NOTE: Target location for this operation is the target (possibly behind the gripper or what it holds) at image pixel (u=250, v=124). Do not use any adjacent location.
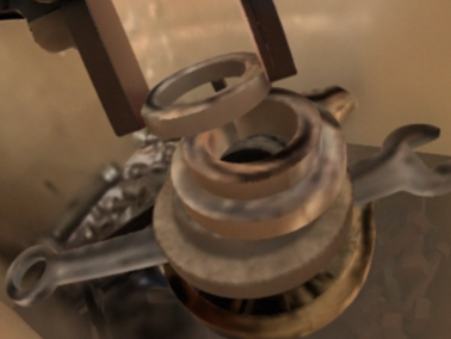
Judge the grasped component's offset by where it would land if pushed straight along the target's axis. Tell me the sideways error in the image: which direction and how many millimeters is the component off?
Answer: Left, 8.4 mm

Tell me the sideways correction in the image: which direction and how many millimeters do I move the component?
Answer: Right, 8.4 mm

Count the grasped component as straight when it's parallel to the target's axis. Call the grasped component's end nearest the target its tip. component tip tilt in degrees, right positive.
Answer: 3

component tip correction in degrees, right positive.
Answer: -3

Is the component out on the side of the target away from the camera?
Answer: Yes

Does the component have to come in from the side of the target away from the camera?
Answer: Yes

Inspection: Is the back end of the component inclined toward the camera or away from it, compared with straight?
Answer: The back end is inclined 8° away from the camera.
